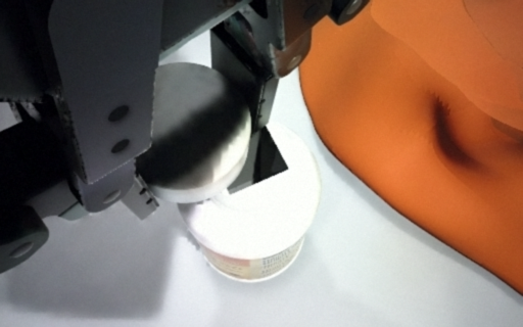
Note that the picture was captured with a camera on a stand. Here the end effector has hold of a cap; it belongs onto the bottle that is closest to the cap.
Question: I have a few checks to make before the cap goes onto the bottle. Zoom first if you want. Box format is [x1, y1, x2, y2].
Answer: [30, 0, 350, 320]
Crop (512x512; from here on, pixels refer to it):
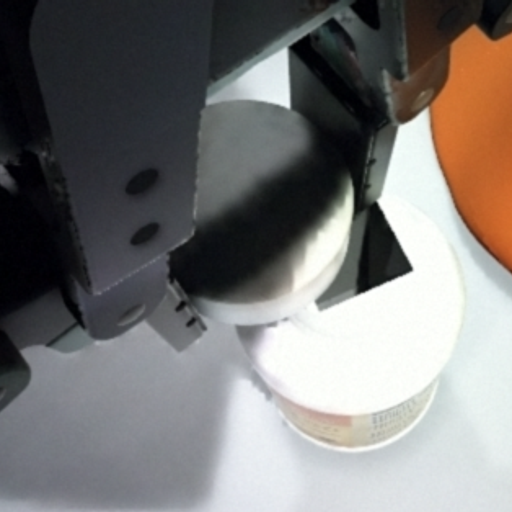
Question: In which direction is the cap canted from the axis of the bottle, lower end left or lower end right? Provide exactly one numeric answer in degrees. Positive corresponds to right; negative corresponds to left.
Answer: -3
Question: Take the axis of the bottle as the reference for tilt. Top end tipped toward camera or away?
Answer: toward
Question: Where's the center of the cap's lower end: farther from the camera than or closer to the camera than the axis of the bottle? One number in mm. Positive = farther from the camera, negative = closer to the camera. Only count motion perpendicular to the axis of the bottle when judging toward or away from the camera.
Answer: 5.4
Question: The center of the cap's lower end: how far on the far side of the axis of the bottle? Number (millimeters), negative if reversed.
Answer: 5.4
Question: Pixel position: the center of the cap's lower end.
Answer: [249, 227]
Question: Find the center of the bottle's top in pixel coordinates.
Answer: [346, 248]
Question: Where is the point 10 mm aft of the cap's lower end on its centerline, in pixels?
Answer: [245, 207]
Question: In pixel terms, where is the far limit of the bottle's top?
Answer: [331, 183]
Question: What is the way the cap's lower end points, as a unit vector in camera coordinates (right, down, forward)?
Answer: [-0.09, 0.32, 0.94]
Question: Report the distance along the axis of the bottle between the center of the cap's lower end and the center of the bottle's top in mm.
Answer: 7.0 mm
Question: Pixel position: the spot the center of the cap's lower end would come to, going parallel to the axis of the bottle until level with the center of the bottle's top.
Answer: [255, 242]
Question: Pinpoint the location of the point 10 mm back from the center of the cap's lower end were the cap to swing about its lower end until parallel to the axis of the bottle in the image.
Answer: [241, 203]
